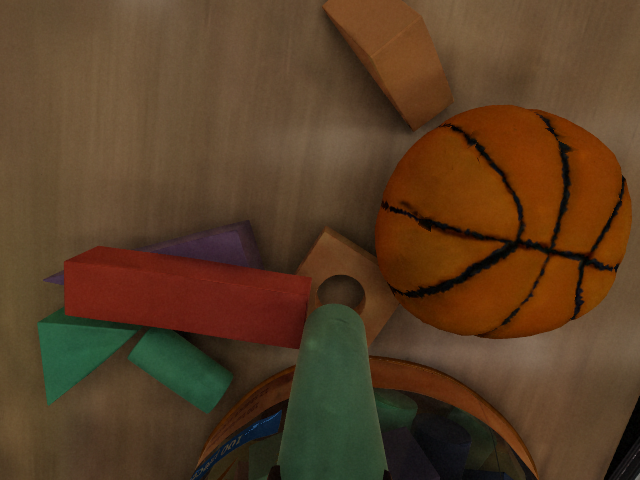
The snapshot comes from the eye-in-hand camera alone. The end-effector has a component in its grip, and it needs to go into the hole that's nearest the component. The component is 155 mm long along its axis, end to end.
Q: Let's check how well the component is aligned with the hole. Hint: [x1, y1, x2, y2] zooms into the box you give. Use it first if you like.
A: [130, 120, 490, 480]
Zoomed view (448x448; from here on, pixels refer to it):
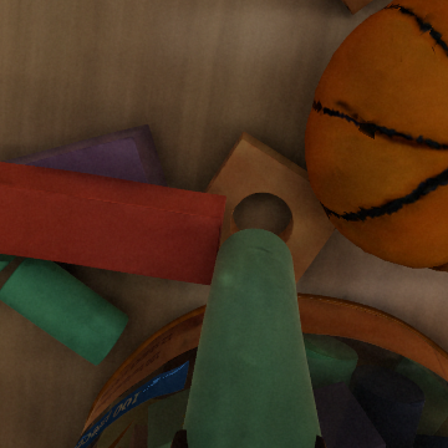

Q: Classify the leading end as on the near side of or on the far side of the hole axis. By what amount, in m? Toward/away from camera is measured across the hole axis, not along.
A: near side, 0.0022 m

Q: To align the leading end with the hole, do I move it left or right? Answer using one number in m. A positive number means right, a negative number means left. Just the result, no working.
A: 0.0027

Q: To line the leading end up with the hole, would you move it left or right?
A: right

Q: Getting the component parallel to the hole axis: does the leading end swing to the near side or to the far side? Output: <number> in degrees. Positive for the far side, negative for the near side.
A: -1
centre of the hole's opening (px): (261, 223)
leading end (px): (254, 263)
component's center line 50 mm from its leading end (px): (253, 320)
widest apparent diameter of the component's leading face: 77 px
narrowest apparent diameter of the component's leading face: 70 px
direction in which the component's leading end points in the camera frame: [0.04, -0.22, 0.97]
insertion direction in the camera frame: [0.06, -0.24, 0.97]
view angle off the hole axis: 22°
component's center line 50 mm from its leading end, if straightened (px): (251, 322)
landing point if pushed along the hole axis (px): (256, 220)
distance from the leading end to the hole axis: 0.0035 m
